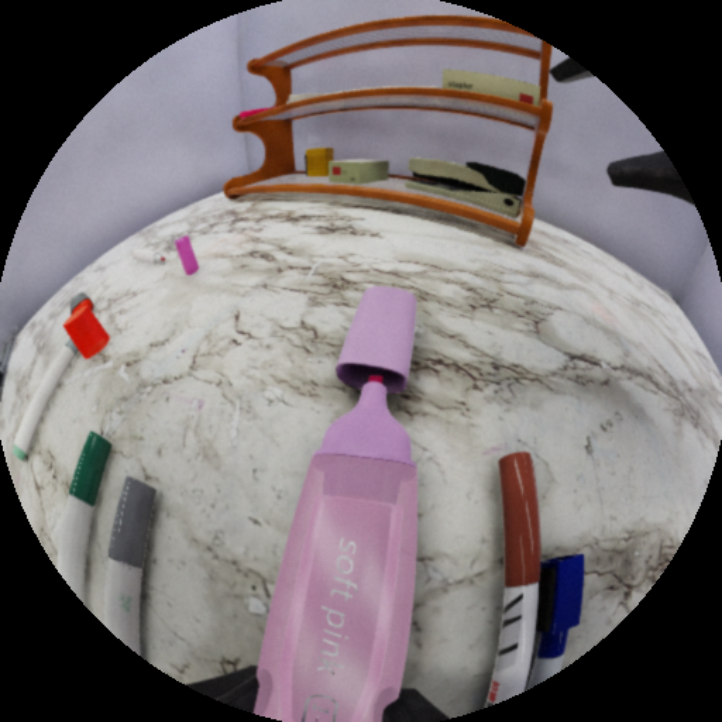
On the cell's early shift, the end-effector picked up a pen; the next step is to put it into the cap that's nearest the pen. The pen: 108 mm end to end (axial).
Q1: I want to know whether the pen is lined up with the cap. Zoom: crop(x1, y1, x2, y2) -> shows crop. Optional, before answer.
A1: crop(290, 330, 450, 490)
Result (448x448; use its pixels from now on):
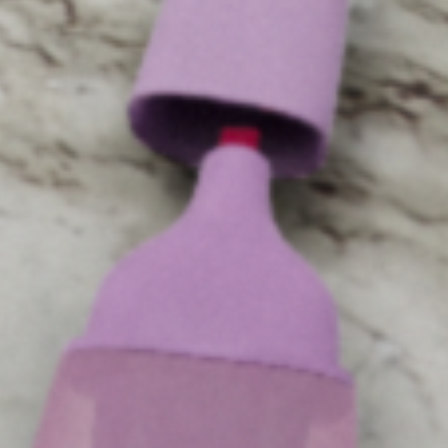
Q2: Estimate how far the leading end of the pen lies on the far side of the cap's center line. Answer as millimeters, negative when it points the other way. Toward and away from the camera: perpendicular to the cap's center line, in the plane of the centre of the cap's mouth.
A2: -4
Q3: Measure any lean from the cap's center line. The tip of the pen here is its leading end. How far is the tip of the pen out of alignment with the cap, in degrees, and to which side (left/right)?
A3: 4 degrees, left
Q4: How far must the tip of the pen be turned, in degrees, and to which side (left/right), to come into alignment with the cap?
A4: 4 degrees, right
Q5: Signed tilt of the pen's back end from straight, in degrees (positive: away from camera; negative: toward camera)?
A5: -10°
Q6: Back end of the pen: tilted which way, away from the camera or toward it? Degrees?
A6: Toward the camera, 10°
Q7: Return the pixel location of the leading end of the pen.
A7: [241, 129]
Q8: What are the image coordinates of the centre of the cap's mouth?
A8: [226, 138]
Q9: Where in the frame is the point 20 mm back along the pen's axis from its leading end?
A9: [221, 282]
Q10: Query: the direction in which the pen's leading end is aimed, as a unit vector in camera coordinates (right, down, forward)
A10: [0.13, -0.66, 0.74]
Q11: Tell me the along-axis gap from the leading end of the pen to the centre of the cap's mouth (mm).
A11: 1
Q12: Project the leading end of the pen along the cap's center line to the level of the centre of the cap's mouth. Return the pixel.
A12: [243, 121]
